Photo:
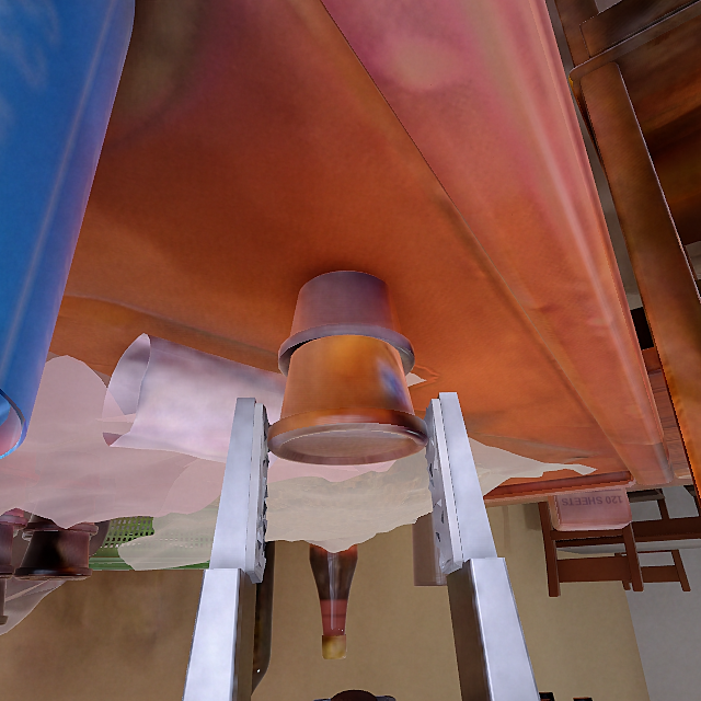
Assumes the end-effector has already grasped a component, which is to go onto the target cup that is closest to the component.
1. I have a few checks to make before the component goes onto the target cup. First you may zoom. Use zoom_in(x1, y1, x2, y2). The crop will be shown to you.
zoom_in(170, 190, 480, 500)
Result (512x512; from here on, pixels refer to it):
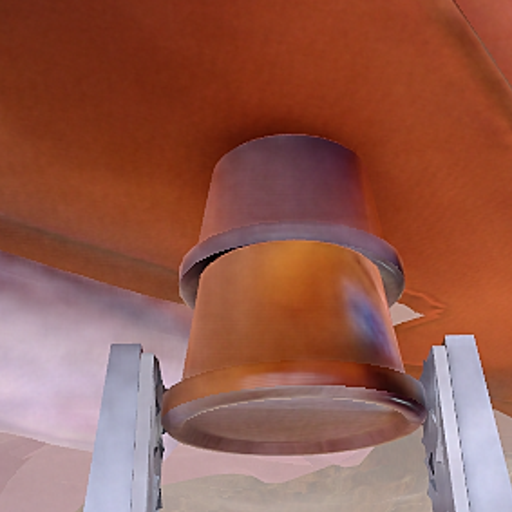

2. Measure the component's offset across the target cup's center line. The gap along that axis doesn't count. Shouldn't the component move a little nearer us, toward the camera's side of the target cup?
No

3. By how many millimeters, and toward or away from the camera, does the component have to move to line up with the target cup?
13 mm away from the camera.

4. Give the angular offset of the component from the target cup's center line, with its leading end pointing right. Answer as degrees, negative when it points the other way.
-1

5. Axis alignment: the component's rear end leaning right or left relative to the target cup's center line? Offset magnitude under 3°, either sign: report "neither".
neither

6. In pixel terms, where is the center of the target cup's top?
(292, 296)

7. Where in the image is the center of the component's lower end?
(289, 277)

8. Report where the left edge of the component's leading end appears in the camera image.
(199, 280)

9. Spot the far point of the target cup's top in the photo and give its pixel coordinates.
(293, 336)

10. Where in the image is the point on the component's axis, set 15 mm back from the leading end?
(292, 362)

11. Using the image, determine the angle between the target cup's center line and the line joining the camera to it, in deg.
67

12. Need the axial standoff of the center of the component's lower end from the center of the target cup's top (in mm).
2

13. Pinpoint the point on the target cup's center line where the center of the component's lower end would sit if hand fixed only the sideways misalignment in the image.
(292, 306)

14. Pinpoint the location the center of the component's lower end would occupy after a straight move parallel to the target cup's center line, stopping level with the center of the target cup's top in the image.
(289, 266)
